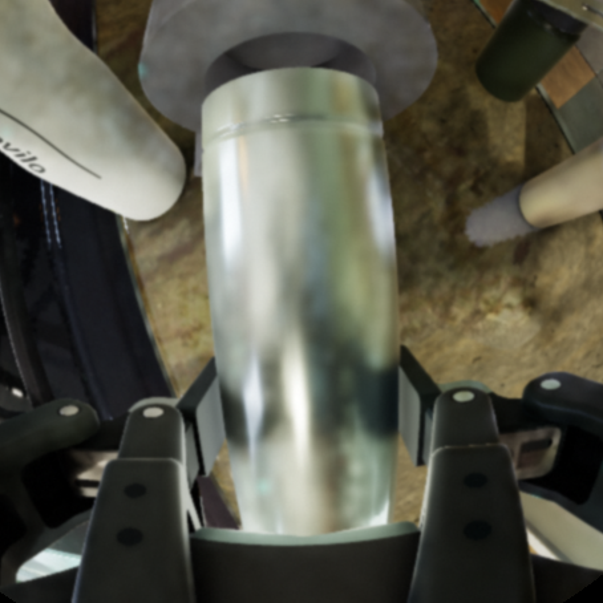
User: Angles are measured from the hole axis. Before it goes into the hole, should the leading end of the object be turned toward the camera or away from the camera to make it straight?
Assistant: away

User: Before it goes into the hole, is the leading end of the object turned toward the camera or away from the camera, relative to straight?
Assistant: toward
